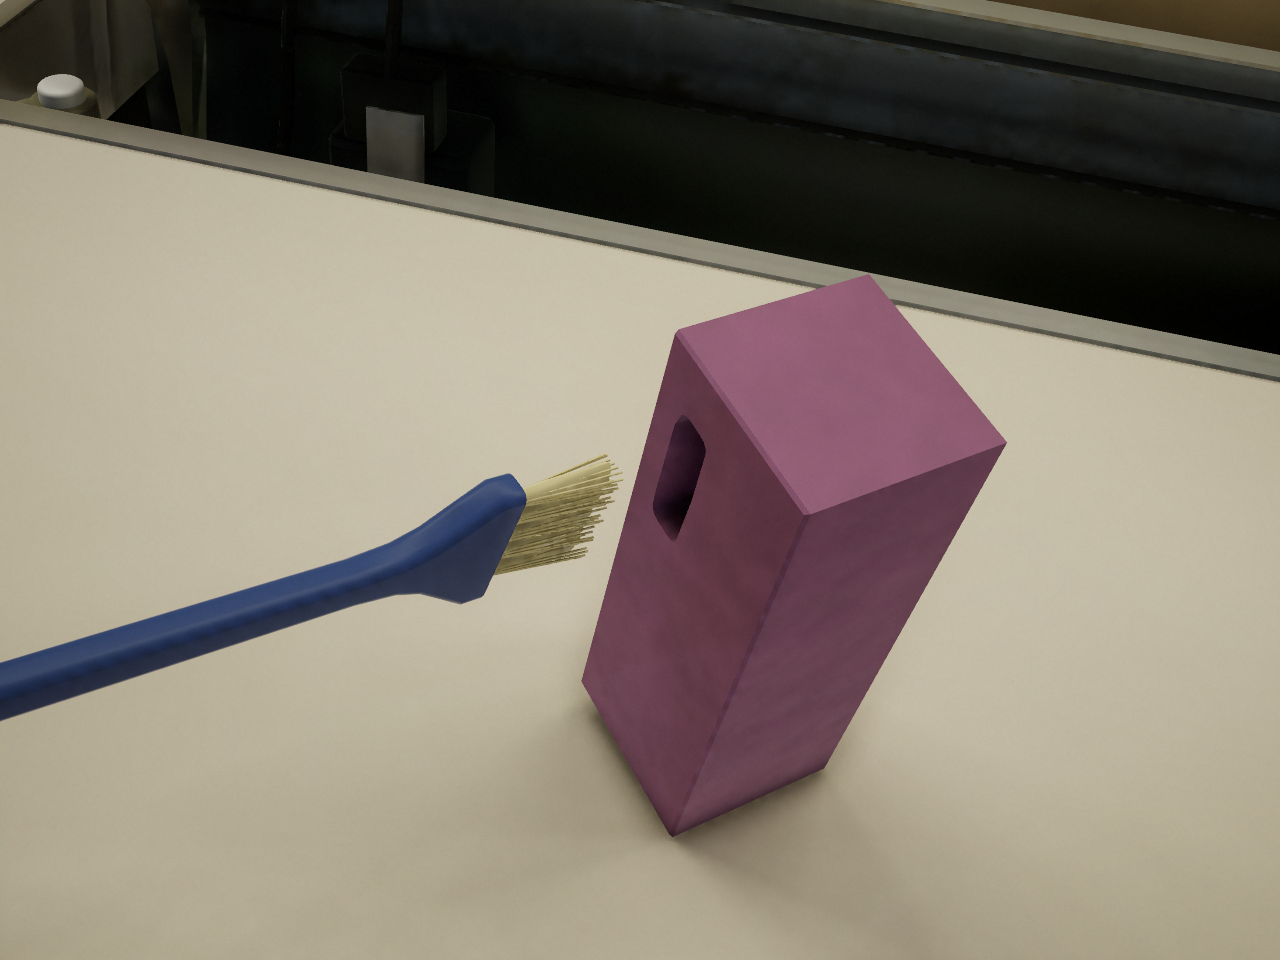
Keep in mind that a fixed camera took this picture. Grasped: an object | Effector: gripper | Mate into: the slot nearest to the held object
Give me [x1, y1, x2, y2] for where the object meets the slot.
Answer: [0, 0, 760, 760]
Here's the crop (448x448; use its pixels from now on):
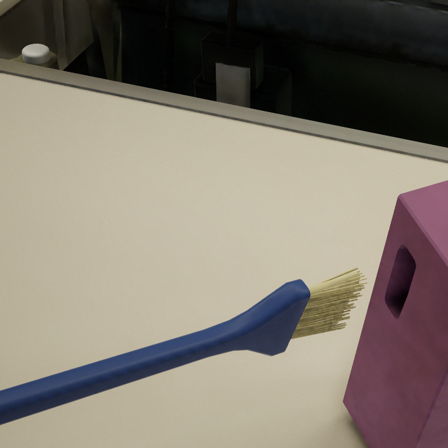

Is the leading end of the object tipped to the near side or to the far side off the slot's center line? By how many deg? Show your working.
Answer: If it were straight, the object would be seen about 67° from end-on
It's seen about 54° from end-on
Its tail end leans 67 - 54 = 13° to the near side, so its leading end points to the far side
Answer: 13 degrees to the far side

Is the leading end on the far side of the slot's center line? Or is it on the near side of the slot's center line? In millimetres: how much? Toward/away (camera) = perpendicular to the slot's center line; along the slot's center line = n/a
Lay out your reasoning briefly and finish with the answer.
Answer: Leading end at (351, 297), slot at (399, 283)
Gap along the axis ≈ 14.2 mm
Pushed straight in, it lands at (404, 280)
Its miss has a component of 5.2 px to the near side
Scale that way ≈ 1.85 px/mm
Offset = 5.2 / 1.85 = 2.8 mm
Answer: 2.8 mm to the near side

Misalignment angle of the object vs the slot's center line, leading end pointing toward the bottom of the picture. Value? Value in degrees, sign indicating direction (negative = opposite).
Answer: 1

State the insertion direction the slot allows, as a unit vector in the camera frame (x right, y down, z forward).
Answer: [0.86, -0.29, 0.42]
